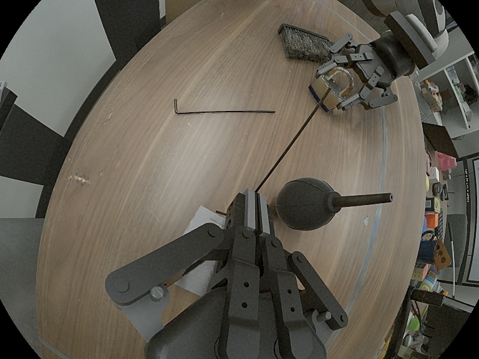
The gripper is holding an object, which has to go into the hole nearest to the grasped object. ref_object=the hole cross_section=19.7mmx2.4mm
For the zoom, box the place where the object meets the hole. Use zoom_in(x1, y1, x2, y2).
zoom_in(200, 150, 310, 260)
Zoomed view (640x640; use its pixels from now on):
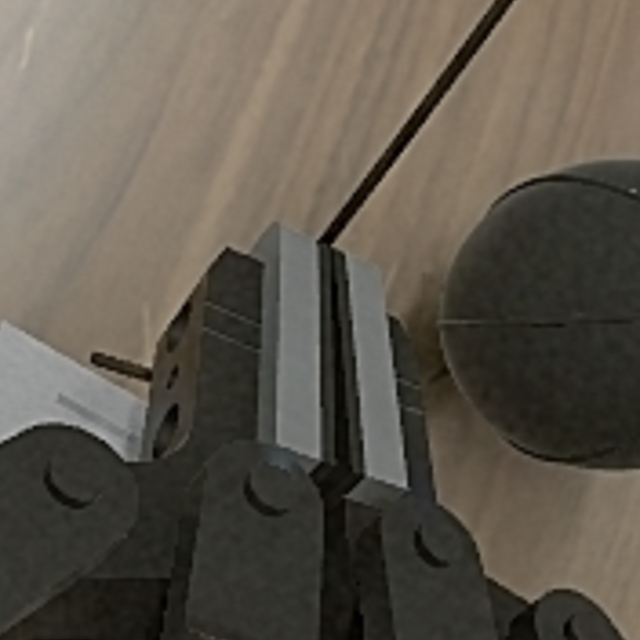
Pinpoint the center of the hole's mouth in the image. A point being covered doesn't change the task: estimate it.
(118, 431)
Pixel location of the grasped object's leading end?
(149, 382)
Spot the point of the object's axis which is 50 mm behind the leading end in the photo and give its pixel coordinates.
(340, 112)
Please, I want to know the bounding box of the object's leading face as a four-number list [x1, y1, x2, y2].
[87, 360, 209, 403]
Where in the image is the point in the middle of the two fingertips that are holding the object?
(287, 328)
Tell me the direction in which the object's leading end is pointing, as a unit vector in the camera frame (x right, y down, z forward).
[-0.47, 0.71, 0.52]
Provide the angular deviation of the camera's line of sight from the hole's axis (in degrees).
57 degrees
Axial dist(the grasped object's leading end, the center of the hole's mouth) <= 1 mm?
No
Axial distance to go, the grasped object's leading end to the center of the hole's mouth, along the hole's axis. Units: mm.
8.0 mm
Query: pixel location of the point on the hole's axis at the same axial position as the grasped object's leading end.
(147, 391)
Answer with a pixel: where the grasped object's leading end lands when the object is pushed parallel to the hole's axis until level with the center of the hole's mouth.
(121, 422)
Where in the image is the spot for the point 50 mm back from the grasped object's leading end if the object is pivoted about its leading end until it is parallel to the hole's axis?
(356, 85)
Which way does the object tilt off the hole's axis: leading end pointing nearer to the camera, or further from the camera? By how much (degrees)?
Further, 14 degrees
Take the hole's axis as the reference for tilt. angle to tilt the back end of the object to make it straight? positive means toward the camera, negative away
-14°
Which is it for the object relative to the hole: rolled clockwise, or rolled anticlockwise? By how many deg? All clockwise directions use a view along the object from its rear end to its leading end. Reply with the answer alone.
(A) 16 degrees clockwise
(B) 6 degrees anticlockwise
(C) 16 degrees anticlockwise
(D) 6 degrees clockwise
C
